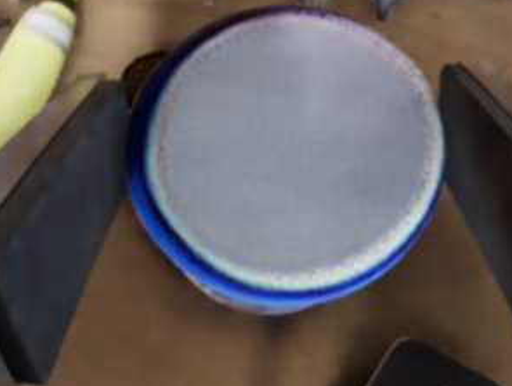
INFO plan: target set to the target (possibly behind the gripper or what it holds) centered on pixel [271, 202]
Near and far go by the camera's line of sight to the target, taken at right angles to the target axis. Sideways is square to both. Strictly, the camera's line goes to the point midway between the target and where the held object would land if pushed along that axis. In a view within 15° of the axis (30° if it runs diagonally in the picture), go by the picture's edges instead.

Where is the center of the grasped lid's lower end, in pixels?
x=284, y=150

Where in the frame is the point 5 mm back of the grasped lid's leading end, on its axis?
x=284, y=135

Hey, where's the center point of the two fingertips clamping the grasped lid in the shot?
x=283, y=118

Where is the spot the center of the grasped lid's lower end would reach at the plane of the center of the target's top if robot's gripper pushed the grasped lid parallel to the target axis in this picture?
x=259, y=214

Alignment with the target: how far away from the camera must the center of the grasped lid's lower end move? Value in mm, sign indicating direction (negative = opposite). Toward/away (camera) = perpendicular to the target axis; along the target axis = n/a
+3.4

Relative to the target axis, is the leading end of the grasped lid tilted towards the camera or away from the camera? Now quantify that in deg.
4° away

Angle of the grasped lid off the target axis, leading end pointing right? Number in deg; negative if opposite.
+10

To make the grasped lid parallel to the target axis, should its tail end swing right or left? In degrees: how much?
10° right
